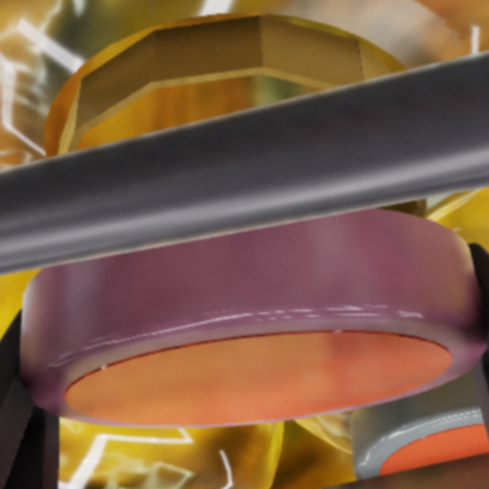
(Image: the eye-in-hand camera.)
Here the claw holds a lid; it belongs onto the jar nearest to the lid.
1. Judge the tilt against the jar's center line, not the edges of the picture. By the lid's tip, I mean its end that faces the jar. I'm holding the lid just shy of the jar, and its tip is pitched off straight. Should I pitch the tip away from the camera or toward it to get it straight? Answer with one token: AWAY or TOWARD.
AWAY
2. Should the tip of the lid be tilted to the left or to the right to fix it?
The tip should be tilted to the right.
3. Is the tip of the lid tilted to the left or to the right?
The tip is tilted to the left.
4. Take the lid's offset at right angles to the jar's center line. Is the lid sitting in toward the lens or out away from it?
out
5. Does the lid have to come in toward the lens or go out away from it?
in
